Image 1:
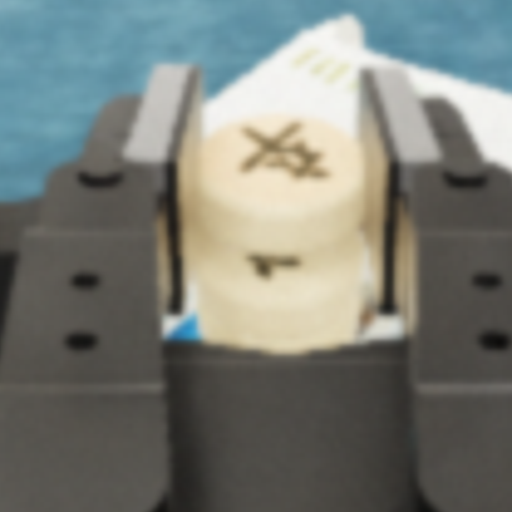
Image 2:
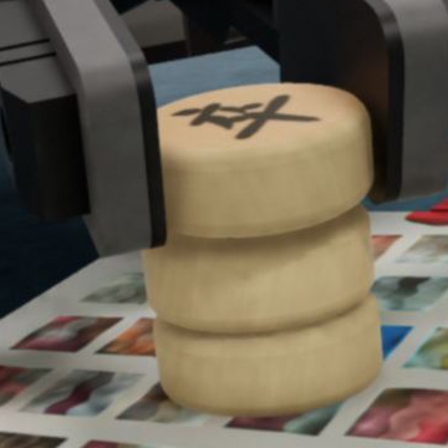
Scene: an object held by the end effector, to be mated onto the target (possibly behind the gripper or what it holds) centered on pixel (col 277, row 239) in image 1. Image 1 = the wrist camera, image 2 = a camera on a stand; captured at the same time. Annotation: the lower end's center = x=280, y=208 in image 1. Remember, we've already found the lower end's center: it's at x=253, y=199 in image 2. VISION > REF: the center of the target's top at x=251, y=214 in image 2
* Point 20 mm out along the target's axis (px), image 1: x=276, y=137
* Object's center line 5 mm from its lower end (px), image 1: x=280, y=182
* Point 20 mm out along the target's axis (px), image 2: x=231, y=37
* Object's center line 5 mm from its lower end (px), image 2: x=249, y=155
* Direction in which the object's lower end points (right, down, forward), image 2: [0.17, 0.91, 0.38]
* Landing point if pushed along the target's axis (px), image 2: x=256, y=223
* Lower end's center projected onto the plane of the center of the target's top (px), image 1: x=280, y=221
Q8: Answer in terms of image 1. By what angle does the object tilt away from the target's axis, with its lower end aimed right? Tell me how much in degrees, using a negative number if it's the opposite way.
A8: -1
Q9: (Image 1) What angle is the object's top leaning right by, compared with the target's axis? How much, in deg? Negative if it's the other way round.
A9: +1
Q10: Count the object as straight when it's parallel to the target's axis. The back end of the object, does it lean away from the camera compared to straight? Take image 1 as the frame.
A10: Yes
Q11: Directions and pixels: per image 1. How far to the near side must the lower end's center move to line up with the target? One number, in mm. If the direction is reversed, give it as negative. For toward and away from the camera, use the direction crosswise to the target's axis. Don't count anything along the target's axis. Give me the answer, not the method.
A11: +3.8
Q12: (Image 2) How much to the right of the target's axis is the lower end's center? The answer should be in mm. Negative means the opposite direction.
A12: +0.5
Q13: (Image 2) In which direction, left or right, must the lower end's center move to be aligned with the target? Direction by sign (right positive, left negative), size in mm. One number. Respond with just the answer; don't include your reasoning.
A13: -0.5
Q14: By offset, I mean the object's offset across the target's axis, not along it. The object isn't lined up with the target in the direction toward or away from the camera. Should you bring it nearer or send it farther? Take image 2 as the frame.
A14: Farther
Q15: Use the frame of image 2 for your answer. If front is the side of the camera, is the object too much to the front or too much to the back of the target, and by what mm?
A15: Too much to the front, 3.8 mm.
